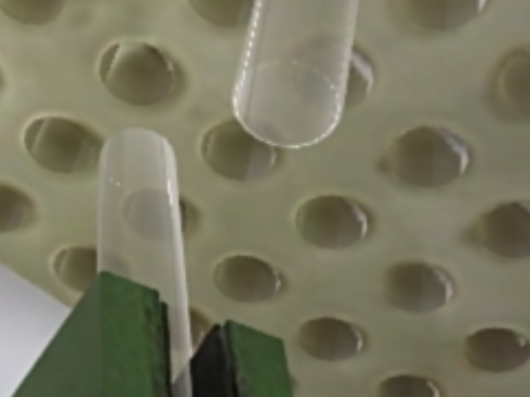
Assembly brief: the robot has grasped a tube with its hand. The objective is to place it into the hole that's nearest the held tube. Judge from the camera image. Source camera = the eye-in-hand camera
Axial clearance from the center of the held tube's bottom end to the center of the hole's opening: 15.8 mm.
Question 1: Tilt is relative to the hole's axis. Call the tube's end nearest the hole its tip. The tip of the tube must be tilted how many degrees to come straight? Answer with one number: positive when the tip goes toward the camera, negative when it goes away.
+12°

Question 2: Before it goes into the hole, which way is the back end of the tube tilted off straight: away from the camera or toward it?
The back end is tilted 12° toward the camera.

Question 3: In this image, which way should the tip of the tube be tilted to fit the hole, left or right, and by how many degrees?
Right, 10 degrees

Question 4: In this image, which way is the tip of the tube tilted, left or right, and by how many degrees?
Left, 10 degrees

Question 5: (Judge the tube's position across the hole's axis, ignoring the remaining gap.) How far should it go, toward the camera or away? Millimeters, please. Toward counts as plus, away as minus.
+2.9 mm

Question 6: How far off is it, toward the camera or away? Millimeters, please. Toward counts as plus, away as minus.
-2.9 mm
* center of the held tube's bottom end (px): (137, 159)
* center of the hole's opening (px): (136, 74)
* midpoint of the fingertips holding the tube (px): (145, 376)
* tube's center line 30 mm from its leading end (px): (141, 282)
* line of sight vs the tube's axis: 32°
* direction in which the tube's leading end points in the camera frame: [-0.06, -0.60, 0.80]
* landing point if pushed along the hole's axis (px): (157, 97)
